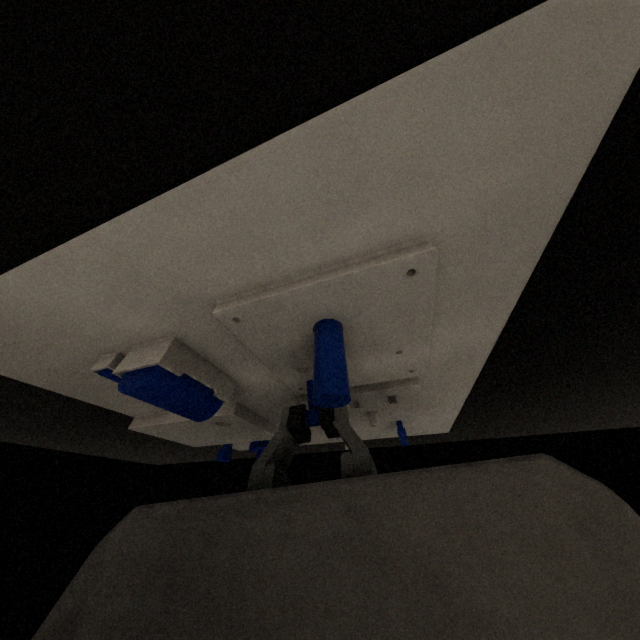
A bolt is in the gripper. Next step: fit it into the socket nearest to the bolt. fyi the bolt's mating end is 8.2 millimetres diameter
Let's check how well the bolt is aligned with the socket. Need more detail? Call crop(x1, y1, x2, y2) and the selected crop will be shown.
crop(270, 340, 370, 440)
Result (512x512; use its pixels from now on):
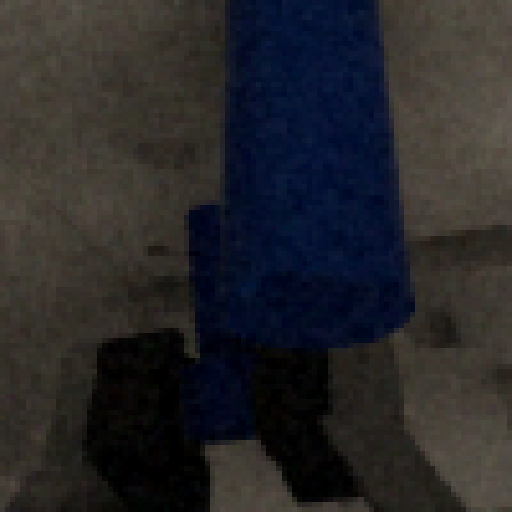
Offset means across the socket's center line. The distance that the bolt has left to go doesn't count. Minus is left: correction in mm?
-7.5 mm
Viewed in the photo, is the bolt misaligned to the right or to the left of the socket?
Right
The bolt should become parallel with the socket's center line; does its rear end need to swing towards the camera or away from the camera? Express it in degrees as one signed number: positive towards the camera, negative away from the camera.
6
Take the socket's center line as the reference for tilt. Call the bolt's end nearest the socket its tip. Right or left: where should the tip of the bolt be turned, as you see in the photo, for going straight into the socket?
right
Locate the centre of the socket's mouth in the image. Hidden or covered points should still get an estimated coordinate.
[164, 155]
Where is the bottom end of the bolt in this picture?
[214, 213]
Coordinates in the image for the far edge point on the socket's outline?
[164, 170]
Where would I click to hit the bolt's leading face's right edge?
[243, 210]
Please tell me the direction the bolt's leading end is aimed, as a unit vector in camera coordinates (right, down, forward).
[-0.12, -0.79, 0.61]
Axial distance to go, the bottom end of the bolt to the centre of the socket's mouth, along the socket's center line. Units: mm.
7.9 mm
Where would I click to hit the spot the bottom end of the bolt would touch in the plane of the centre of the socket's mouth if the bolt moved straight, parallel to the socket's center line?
[216, 162]
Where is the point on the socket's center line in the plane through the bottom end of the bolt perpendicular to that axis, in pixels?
[161, 206]
